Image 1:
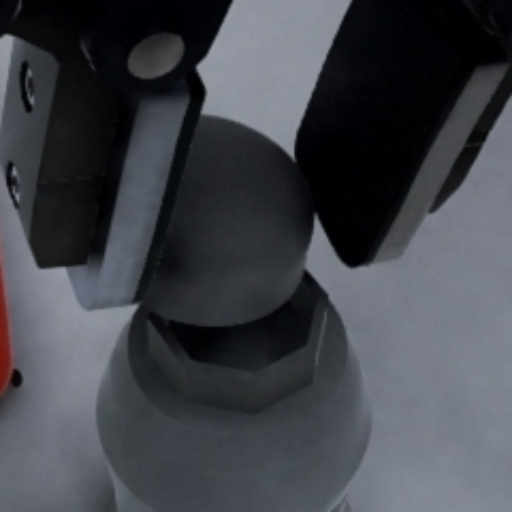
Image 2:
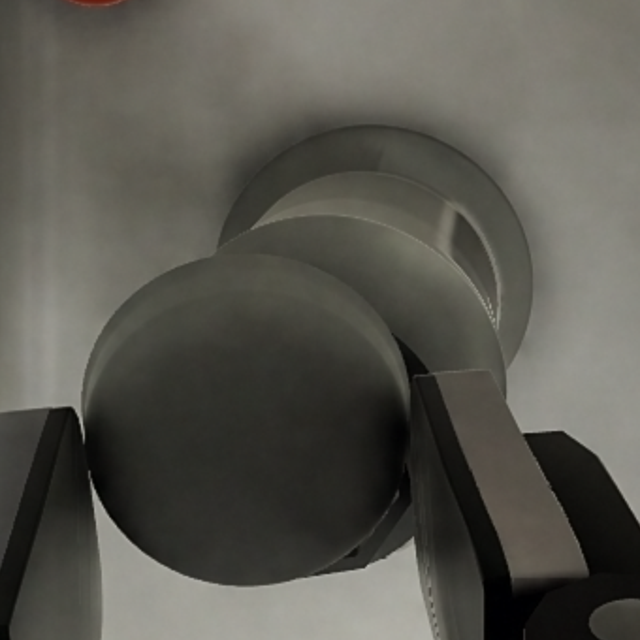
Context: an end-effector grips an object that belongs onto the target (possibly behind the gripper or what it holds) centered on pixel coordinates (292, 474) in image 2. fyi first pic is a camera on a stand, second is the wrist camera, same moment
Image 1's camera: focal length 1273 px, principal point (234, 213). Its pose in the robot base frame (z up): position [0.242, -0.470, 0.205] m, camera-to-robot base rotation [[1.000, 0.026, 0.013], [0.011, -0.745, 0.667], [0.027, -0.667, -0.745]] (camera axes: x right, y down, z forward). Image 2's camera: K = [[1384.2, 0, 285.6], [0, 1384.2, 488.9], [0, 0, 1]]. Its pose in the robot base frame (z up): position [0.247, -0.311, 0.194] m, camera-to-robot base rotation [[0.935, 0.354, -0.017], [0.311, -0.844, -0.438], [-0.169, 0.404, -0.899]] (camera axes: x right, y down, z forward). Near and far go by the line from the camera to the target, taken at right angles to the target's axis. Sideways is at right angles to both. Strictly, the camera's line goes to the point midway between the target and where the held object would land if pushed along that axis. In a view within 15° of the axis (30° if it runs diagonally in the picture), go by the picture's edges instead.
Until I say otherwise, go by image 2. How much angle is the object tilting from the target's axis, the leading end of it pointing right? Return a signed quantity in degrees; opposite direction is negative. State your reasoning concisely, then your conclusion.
Leading end at (246, 411)
10 mm back along its center line: (247, 461)
If it were straight, that would be at (223, 453)
The difference has a component of 25.0 px right
At about 11.88 px/mm, that's 25.0 / 11.88 = 2.1 mm
Its tail end leans asin(2.1 / 10) = 12° that way, so its leading end points left
Final answer: -12

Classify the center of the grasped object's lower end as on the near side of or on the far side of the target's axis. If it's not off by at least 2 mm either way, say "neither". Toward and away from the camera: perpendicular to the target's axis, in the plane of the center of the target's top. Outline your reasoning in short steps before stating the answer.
Image 2: leading end at (246, 411), target at (292, 474)
Image 1: leading end at (196, 233), target at (239, 306)
Let g be the gap along the axis, d the offset away from image 2's camera, and s the offset to the right in image 2
s ≈ -6.4 mm
In image 2 it looks -3.6 mm out along the axis: 0.43 g + 0.9 d + 0.05 s = -3.6
In image 1 it looks 9.3 mm out along the axis: 0.61 g - 0.79 d - 0.05 s = 9.3
Solving: g = 6.2 mm, d = -6.6 mm
Final answer: near side

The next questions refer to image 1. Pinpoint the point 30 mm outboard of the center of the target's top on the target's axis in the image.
(247, 144)

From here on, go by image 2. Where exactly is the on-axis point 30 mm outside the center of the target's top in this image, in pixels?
(228, 627)

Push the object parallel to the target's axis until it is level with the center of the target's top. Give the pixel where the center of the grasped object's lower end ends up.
(259, 388)

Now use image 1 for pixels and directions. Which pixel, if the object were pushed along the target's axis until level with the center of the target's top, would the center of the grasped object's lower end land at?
(196, 263)

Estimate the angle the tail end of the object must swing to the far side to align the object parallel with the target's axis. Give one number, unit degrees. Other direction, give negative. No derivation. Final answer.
0
